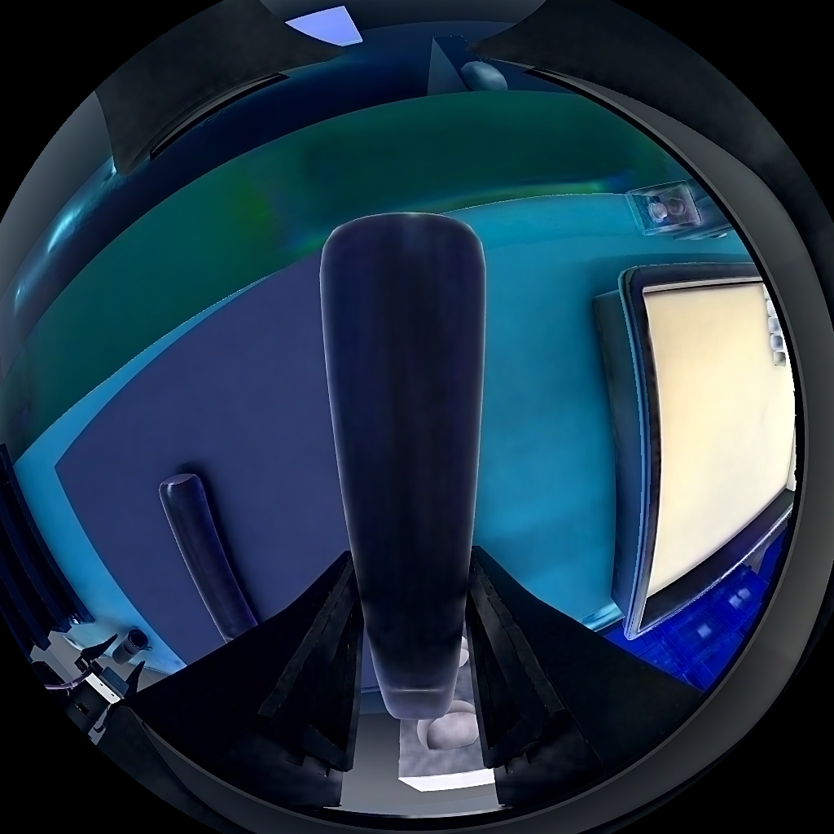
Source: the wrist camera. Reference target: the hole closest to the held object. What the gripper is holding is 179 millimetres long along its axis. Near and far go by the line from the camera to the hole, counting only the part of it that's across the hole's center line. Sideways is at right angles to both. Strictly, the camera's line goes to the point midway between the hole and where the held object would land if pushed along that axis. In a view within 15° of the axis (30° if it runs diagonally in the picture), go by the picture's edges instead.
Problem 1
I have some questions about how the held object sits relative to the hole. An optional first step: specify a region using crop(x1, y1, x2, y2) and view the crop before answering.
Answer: crop(240, 530, 510, 800)
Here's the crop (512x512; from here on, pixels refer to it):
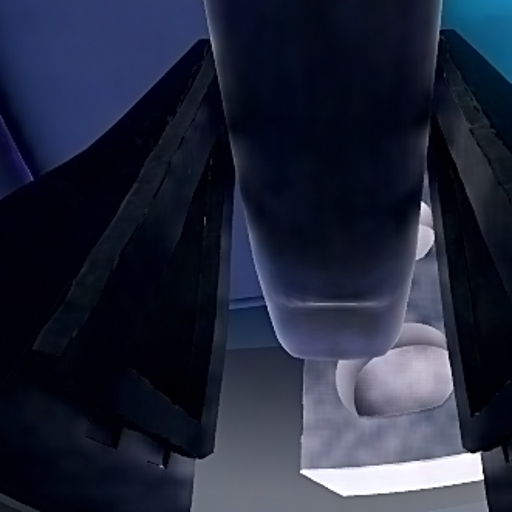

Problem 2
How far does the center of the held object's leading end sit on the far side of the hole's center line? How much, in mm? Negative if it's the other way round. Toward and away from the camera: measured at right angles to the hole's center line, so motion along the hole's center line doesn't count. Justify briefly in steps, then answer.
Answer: Leading end at [338, 315], hole at [395, 371]
Gap along the axis ≈ 27.3 mm
Pushed straight in, it lands at [364, 352]
Its miss has a component of 31.6 px further from the camera
Scale that way ≈ 2.89 px/mm
Offset = 31.6 / 2.89 = 10.9 mm
=> 10.9

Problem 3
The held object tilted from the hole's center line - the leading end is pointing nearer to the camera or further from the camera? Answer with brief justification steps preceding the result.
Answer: Leading end at [338, 315]
50 mm back along its center line: [334, 229]
If it were straight, that would be at [270, 211]
The difference has a component of 38.9 px nearer to the camera
At about 3.58 px/mm, that's 38.9 / 3.58 = 10.9 mm
Its tail end leans asin(10.9 / 50) = 13° that way, so its leading end points further from the camera
=> further

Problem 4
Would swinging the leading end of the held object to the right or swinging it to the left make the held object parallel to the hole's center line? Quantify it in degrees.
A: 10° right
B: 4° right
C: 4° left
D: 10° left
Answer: A
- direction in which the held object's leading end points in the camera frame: [0.02, 0.95, 0.31]
